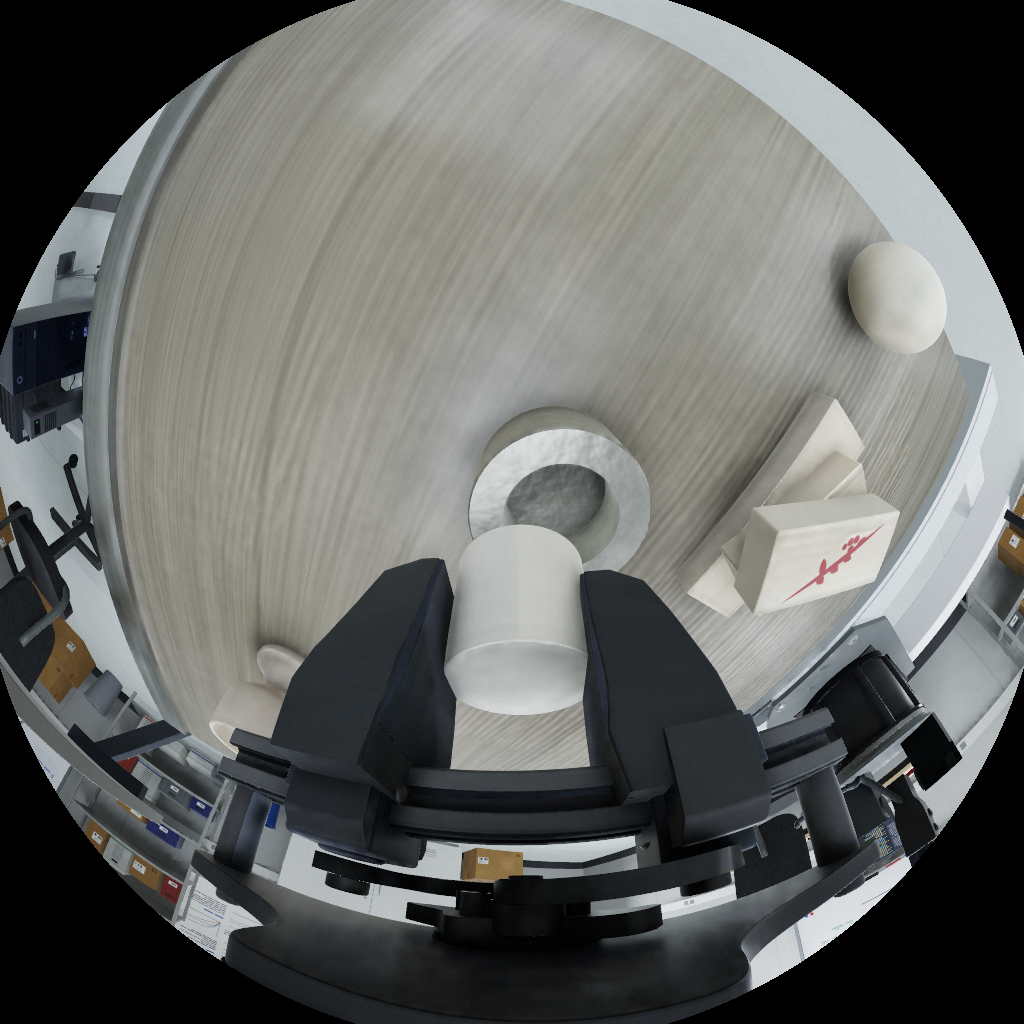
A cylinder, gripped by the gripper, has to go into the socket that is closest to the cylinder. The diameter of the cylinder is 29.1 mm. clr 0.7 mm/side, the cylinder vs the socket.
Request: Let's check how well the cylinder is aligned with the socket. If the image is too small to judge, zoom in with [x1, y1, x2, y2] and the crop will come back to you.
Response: [370, 460, 710, 800]
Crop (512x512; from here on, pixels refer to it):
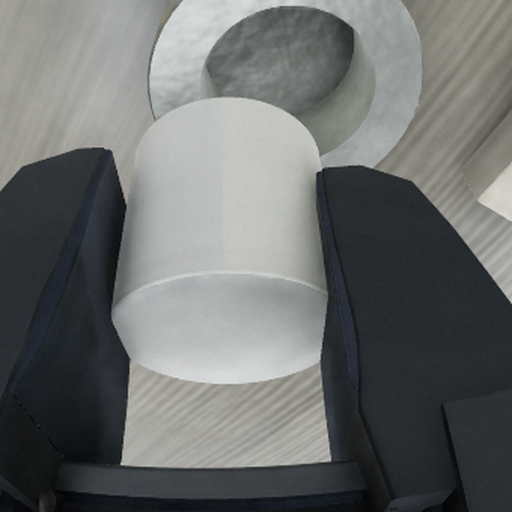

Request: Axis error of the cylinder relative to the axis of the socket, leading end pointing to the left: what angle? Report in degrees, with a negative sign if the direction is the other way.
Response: -0.9

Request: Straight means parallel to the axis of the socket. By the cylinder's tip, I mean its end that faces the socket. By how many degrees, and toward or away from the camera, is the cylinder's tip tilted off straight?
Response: 8.9 degrees, toward the camera.

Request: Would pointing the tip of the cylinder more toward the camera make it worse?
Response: Yes

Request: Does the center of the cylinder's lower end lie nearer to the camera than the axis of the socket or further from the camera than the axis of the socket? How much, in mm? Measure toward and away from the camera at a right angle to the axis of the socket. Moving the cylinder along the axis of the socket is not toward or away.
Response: 6 mm further

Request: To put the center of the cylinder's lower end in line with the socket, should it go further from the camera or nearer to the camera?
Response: Nearer

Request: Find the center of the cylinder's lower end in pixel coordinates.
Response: [227, 169]

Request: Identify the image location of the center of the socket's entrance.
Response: [289, 90]

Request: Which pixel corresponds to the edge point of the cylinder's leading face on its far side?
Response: [236, 227]

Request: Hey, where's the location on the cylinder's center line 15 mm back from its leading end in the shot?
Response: [227, 245]

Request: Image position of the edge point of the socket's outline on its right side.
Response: [376, 80]

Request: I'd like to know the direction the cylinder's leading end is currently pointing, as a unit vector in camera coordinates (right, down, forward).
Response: [0.01, -0.58, 0.81]

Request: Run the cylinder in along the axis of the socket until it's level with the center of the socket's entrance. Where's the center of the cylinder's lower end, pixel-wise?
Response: [226, 128]

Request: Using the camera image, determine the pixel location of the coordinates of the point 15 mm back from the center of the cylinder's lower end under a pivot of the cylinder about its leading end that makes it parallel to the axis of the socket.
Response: [227, 234]

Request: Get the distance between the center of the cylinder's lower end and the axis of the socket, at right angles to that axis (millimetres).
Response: 13
